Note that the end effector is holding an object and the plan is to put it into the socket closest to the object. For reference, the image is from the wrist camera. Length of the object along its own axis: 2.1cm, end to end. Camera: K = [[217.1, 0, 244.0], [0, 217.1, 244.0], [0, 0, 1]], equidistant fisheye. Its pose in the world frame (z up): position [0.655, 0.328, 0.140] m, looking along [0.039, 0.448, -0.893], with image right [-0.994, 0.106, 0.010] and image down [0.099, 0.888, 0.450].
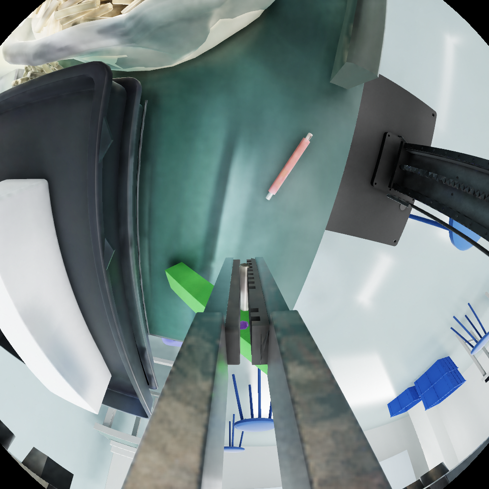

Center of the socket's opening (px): (242, 325)
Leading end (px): (245, 308)
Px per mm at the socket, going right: 2.1
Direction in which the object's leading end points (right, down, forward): [0.01, 0.96, 0.29]
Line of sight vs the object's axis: 56.1°
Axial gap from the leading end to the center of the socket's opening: 13.2 mm
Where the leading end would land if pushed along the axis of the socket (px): (248, 328)
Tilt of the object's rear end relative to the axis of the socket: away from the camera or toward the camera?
Away
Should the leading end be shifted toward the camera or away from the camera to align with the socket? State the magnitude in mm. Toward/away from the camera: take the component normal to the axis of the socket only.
2.5 mm away
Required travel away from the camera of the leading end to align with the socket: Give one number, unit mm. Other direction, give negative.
2.5
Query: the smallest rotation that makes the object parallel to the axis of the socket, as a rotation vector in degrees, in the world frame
[-10, 0, 6]
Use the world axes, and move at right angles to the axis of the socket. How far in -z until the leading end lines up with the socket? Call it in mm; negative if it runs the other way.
2.2
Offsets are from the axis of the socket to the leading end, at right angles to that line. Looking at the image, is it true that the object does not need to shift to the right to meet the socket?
Yes
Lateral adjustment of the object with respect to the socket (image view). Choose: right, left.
Left
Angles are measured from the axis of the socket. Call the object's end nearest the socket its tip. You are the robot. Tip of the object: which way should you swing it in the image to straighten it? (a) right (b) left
a
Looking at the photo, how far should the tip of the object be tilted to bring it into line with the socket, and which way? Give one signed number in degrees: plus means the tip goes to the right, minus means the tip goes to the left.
6.5°
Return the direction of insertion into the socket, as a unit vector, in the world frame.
[0.00, 1.00, 0.00]
